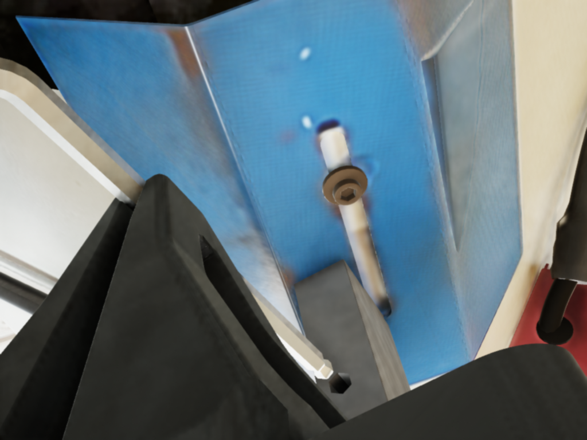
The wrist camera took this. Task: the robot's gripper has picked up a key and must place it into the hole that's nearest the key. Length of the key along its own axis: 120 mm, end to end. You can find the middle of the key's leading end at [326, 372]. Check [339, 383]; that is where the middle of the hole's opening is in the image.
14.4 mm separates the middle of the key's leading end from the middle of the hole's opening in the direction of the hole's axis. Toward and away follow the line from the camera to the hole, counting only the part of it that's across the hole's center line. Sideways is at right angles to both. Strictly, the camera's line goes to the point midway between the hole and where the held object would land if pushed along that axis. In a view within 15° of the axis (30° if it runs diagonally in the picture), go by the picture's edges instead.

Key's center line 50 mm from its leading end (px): [233, 285]
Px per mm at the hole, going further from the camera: 2.9
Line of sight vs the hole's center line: 35 degrees
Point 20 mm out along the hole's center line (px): [311, 350]
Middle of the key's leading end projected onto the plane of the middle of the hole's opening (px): [347, 395]
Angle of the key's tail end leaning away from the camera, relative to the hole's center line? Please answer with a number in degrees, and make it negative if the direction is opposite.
-4
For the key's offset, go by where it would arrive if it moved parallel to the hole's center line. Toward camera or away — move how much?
5 mm away from the camera.
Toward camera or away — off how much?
5 mm toward the camera.
